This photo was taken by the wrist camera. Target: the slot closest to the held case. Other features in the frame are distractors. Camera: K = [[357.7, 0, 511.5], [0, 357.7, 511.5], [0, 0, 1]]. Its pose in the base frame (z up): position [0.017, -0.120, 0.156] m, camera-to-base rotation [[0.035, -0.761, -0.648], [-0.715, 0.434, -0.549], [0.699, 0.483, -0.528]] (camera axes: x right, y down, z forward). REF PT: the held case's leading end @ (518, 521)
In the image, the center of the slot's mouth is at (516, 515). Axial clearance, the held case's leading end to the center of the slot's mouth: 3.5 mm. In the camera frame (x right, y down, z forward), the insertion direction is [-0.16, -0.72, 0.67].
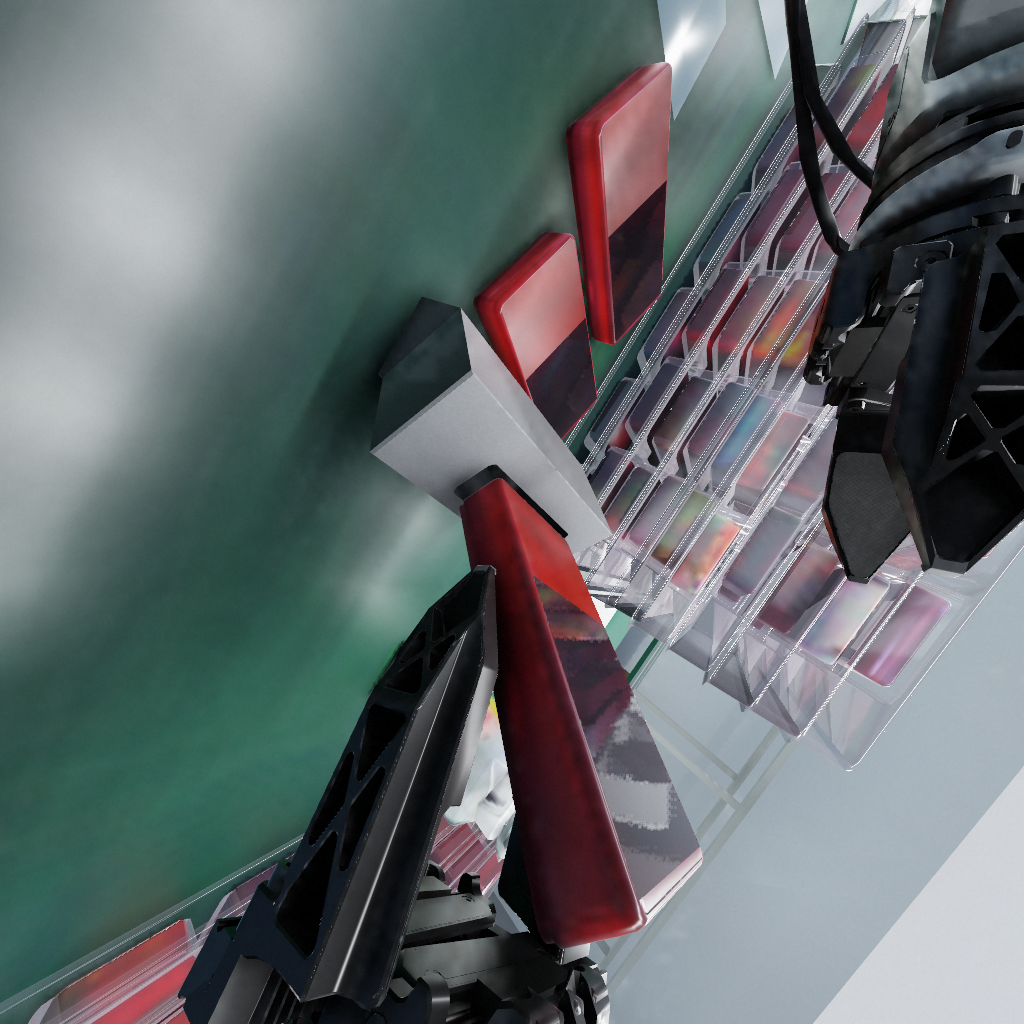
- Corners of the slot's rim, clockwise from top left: (450, 491), (493, 462), (569, 535), (533, 555)
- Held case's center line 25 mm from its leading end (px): (533, 569)
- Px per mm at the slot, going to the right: 2.3
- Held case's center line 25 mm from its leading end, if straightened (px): (529, 570)
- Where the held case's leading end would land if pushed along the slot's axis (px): (516, 516)

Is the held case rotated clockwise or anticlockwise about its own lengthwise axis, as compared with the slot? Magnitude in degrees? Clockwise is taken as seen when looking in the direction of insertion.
1° clockwise

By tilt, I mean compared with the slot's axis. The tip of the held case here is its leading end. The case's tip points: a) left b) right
a

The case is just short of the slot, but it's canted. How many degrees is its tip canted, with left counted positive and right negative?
+4°

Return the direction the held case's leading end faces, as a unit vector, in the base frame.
[0.09, -0.51, -0.85]
